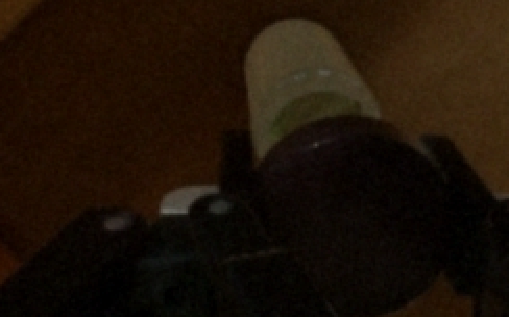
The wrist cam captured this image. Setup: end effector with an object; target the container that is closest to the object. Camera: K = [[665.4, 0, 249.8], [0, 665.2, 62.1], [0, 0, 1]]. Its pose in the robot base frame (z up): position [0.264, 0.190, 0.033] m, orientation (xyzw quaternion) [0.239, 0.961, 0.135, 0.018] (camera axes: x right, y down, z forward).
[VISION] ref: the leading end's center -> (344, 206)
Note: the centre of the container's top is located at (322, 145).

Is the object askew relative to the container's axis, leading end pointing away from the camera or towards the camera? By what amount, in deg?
0°
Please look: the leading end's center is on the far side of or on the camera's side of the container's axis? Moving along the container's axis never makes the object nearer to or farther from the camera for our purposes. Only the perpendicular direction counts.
Camera's side
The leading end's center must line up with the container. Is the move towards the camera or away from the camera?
Away
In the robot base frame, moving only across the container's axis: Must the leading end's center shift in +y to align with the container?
Yes
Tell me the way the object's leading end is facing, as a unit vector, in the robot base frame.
[0.00, 0.01, -1.00]
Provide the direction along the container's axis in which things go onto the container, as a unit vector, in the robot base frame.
[0.00, 0.00, -1.00]
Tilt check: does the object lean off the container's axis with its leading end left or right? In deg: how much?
0°
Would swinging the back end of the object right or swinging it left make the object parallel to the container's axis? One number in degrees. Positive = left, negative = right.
0
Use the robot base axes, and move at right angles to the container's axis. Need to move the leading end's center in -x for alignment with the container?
No
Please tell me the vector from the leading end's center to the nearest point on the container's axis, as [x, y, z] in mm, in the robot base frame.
[1.2, 6.8, 0.0]
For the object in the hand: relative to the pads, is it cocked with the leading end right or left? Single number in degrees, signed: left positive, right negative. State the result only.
0
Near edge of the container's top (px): (302, 87)
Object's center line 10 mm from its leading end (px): (352, 228)
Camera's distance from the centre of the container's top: 20.4 cm
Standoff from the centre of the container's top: 51 mm
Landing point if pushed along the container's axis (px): (315, 124)
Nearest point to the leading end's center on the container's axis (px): (352, 232)
